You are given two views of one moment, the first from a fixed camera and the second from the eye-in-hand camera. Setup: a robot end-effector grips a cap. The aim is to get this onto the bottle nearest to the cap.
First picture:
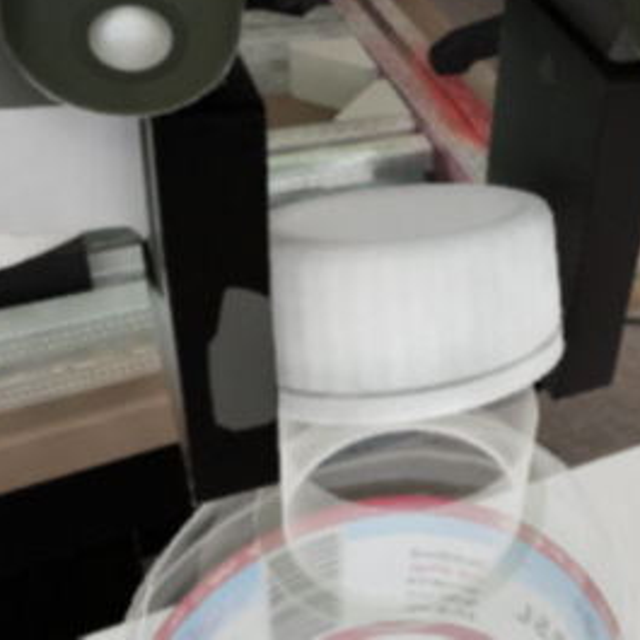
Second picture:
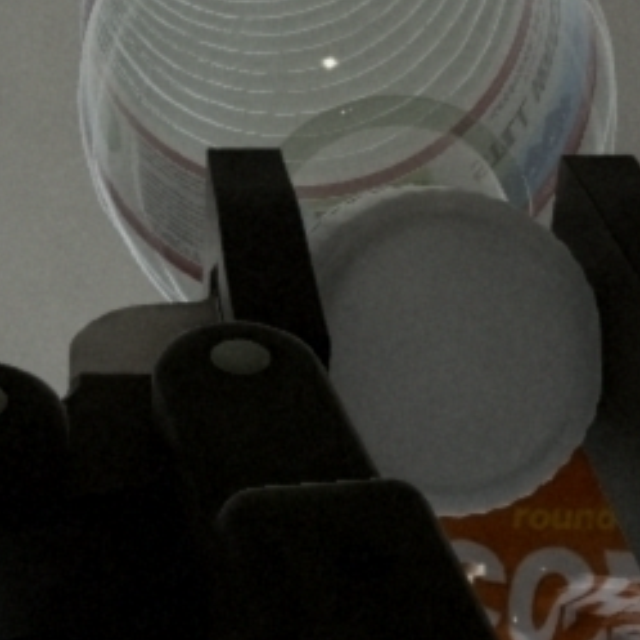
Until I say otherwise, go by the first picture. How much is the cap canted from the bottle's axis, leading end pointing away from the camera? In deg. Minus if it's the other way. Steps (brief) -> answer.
If it were straight, the cap would be seen about 46° from end-on
It's seen about 69° from end-on
Its tail end leans 69 - 46 = 23° away from the camera, so its leading end points towards the camera
Answer: -23
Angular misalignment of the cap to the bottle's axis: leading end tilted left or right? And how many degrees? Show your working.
Leading end at (412, 357)
10 mm back along its center line: (401, 256)
If it were straight, that would be at (417, 276)
The difference has a component of 17.2 px left
At about 11.56 px/mm, that's 17.2 / 11.56 = 1.5 mm
Its tail end leans asin(1.5 / 10) = 9° that way, so its leading end points right
Answer: 9° right
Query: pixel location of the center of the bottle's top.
(407, 494)
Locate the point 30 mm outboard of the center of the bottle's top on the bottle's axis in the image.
(420, 278)
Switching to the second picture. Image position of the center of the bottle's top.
(390, 233)
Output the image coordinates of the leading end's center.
(417, 337)
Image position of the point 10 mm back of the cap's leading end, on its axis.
(438, 347)
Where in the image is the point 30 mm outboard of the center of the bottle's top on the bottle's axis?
(440, 387)
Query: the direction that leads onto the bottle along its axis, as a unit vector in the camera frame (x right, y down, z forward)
[-0.02, -0.35, 0.94]
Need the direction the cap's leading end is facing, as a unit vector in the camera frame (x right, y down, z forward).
[-0.03, 0.08, 1.00]
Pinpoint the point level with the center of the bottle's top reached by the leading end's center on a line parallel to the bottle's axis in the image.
(385, 236)
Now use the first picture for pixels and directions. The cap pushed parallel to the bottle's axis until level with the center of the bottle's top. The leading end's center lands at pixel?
(404, 498)
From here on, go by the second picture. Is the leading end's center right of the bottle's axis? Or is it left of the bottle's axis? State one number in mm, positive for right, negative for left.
-0.6
